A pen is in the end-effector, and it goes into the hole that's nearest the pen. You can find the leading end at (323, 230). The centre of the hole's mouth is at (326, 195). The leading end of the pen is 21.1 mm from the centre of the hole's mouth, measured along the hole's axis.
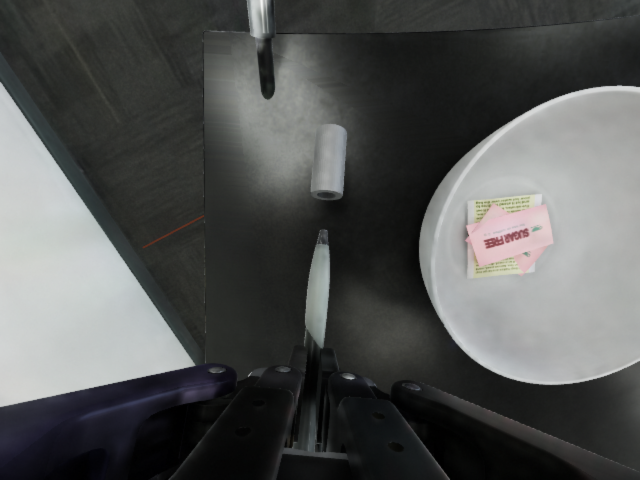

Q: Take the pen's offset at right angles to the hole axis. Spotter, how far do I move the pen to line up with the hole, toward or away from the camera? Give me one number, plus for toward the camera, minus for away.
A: -5.7 mm
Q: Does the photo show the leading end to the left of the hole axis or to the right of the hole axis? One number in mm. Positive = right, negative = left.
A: 0.0
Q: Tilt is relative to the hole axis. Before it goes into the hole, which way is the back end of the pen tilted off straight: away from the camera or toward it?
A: The back end is tilted 6° toward the camera.
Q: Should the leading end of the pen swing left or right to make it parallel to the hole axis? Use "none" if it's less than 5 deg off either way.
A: none
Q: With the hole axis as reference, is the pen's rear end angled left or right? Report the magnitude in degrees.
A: 1 deg left
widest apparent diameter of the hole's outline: 19 px
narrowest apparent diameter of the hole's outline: 6 px
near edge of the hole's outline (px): (326, 192)
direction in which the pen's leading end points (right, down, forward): [0.09, -0.97, 0.24]
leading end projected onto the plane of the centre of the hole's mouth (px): (326, 192)
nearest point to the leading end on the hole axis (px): (323, 232)
